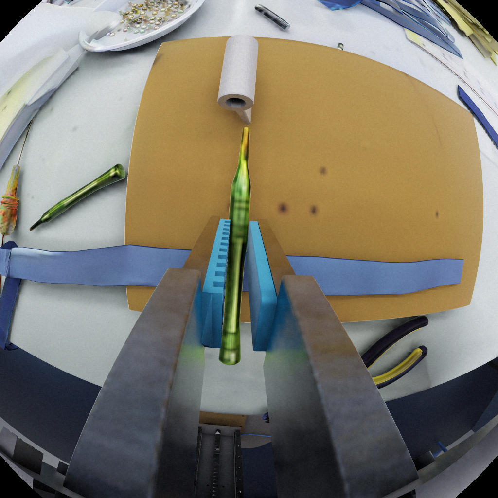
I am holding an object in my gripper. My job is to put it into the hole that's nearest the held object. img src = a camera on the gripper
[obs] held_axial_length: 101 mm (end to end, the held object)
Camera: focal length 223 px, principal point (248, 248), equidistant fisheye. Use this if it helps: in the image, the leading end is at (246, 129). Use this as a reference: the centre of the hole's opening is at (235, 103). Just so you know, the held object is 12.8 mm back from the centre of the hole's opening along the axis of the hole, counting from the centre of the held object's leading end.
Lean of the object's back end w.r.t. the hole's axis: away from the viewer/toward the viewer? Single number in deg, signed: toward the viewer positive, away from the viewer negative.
+1
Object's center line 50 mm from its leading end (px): (236, 249)
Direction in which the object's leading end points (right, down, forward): [0.08, -0.99, -0.11]
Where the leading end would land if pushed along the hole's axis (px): (248, 103)
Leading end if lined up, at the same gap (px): (233, 128)
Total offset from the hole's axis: 6 mm
